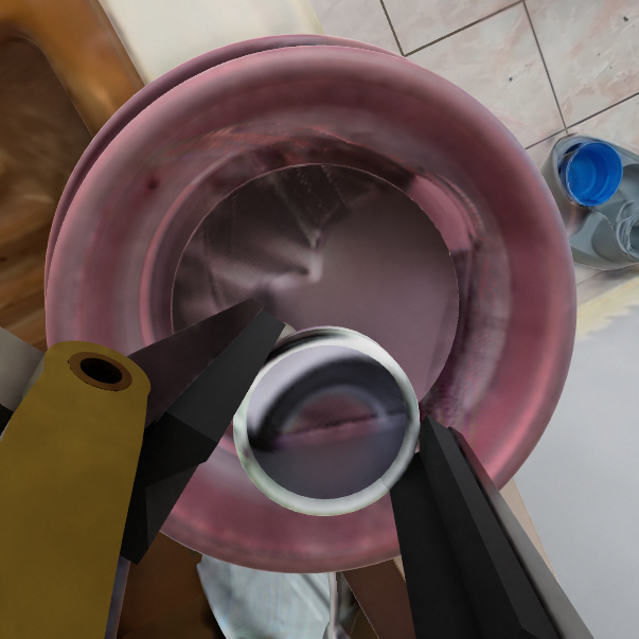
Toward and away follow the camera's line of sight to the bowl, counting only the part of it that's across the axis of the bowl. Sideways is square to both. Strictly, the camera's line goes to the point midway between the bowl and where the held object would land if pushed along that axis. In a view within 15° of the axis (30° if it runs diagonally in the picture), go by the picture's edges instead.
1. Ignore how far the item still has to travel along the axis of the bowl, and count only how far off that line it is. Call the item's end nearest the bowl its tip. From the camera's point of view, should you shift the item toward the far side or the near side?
The near side
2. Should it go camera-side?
Yes.
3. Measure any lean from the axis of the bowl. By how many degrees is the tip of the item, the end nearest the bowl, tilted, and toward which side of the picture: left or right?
2.1° to the right
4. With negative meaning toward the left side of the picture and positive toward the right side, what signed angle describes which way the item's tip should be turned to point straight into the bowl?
-2.1°
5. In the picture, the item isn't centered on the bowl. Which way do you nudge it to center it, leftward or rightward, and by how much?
Rightward, 12 mm
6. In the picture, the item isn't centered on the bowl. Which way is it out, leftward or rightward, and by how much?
Leftward, 12 mm
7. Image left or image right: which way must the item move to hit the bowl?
Image right
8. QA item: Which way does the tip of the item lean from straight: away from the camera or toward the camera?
The tip leans 7.8° away from the camera.
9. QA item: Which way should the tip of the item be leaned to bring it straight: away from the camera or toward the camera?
The tip should be leaned 7.8° toward the camera.
